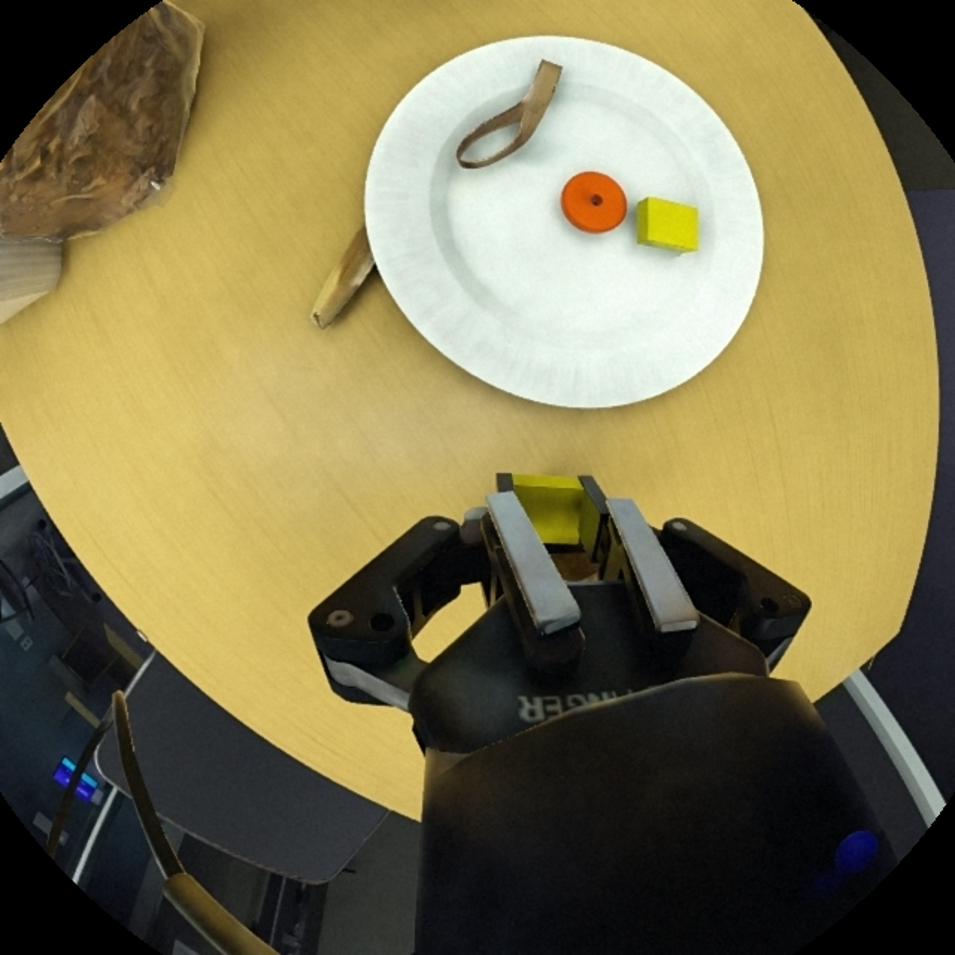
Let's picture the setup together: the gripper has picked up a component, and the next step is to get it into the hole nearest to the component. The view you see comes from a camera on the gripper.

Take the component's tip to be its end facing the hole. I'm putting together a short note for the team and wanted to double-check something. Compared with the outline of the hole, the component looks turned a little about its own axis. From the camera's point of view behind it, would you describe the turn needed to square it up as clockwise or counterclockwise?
Counterclockwise

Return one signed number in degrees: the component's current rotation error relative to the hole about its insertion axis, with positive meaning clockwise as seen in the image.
6

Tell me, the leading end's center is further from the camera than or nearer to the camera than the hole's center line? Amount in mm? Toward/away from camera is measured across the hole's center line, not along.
Further, 1 mm

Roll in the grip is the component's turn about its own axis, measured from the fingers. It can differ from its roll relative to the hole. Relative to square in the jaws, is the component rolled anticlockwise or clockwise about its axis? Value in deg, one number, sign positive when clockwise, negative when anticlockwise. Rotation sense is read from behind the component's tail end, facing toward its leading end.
6

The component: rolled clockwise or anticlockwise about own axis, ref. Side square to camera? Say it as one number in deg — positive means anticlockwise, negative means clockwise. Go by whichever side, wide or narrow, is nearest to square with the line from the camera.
6

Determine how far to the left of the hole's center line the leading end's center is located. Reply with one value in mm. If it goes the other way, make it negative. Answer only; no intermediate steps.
9

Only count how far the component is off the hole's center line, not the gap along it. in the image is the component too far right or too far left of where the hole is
too far left

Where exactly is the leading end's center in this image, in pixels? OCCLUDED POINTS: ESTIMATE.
[541, 536]

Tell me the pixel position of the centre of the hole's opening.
[561, 544]

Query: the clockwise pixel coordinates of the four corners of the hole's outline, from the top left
[523, 536], [593, 535], [600, 552], [526, 553]

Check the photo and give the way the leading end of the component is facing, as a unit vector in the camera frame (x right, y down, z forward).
[-0.02, 0.92, 0.39]

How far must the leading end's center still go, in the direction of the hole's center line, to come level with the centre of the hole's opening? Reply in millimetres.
2 mm

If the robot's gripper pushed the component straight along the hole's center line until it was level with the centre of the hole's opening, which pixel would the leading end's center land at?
[541, 540]

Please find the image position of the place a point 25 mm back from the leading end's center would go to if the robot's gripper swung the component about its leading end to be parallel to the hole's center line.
[546, 485]

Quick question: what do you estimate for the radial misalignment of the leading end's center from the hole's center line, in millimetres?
10 mm
